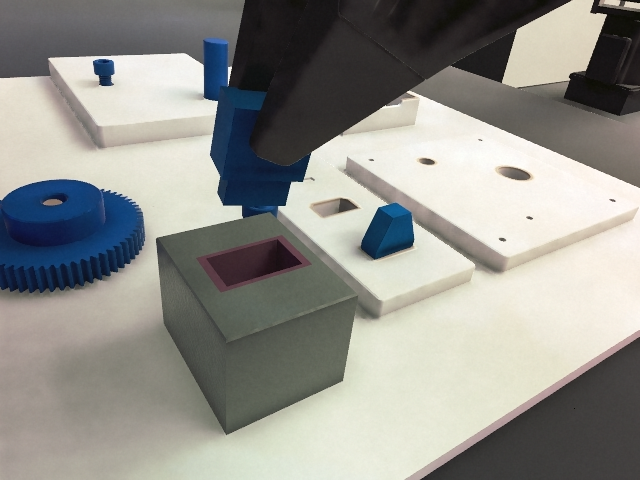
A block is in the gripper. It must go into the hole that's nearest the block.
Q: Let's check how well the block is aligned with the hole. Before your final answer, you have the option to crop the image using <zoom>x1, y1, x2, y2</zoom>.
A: <zoom>150, 140, 340, 330</zoom>
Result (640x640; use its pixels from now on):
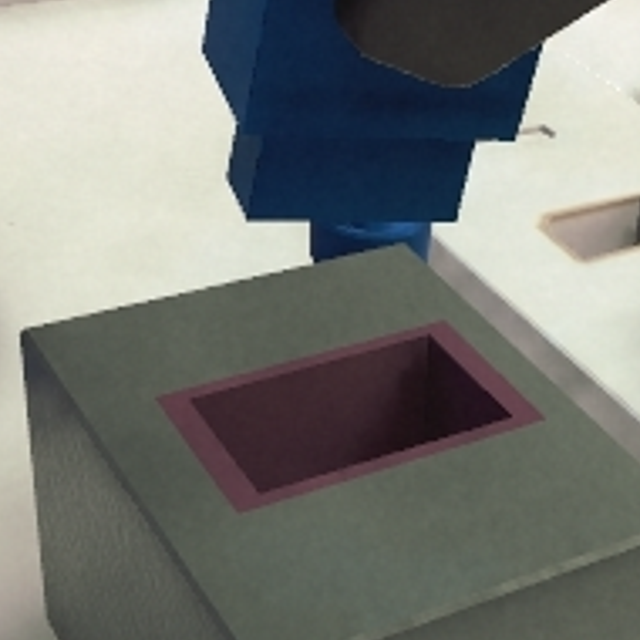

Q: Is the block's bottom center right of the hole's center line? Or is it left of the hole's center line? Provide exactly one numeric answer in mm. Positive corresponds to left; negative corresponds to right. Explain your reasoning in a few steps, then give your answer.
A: Bottom at (338, 193), hole at (351, 407)
Gap along the axis ≈ 20.6 mm
Pushed straight in, it lands at (333, 415)
Its miss has a component of 17.9 px left
Scale that way ≈ 12.2 px/mm
Offset = 17.9 / 12.2 = 1.5 mm
Final answer: 1.5

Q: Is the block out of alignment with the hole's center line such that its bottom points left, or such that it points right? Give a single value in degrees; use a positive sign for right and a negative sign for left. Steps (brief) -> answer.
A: Bottom at (338, 193)
10 mm back along its center line: (365, 77)
If it were straight, that would be at (342, 71)
The difference has a component of 23.4 px right
At about 13.91 px/mm, that's 23.4 / 13.91 = 1.7 mm
Its back end leans asin(1.7 / 10) = 10° that way, so its bottom points left
Final answer: -10

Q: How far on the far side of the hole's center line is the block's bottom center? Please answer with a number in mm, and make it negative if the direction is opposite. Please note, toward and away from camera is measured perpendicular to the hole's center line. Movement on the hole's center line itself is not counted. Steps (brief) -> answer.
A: Bottom at (338, 193), hole at (351, 407)
Gap along the axis ≈ 20.6 mm
Pushed straight in, it lands at (333, 415)
Its miss has a component of 8.2 px closer to the camera
Scale that way ≈ 6.97 px/mm
Offset = 8.2 / 6.97 = 1.2 mm
Final answer: -1.2

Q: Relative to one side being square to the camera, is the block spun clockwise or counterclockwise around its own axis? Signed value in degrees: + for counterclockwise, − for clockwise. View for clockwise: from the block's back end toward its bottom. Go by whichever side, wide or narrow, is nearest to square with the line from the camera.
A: 25

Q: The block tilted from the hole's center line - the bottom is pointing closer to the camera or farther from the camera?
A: Farther

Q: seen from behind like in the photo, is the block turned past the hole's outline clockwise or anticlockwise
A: clockwise

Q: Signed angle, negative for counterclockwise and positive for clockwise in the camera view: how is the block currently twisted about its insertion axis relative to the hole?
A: 8°
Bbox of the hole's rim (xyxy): [185, 334, 514, 494]
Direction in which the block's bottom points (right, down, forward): [-0.27, 0.80, 0.54]
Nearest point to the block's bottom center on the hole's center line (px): (358, 187)
